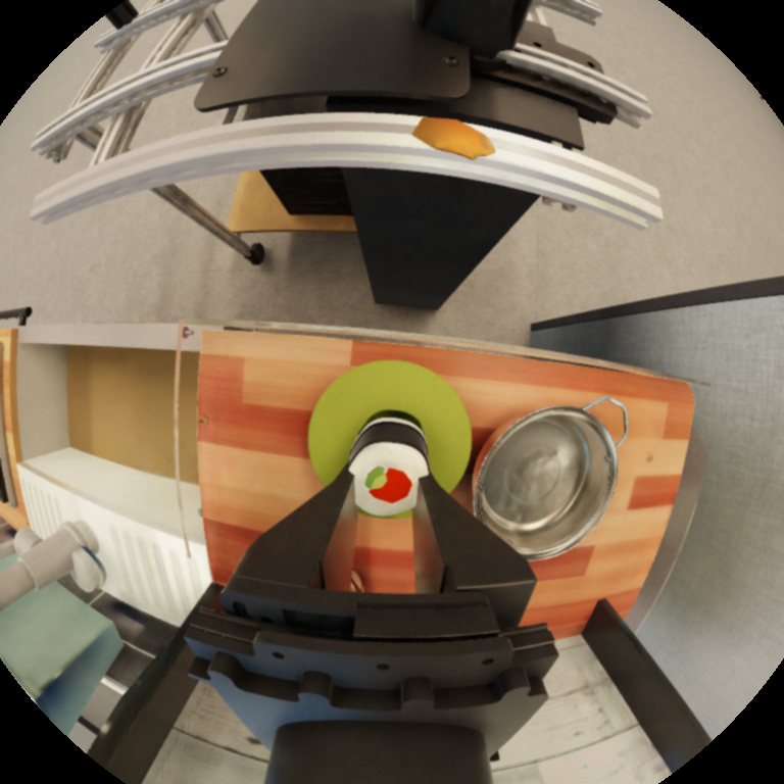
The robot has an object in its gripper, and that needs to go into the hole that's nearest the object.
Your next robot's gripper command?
Tilt the object's back end 10° up in the image, pivoting on its leading end. Then guide it straight in.
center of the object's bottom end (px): (389, 450)
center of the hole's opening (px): (389, 444)
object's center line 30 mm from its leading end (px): (386, 483)
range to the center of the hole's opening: 16.2 cm
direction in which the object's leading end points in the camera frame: [0.02, -0.26, 0.97]
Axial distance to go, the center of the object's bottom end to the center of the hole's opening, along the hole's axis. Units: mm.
Unclear from nearly end-on: about 4 to 22 mm. A look from the side would settle it.
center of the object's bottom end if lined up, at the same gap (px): (389, 450)
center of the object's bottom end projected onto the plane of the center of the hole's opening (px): (389, 444)
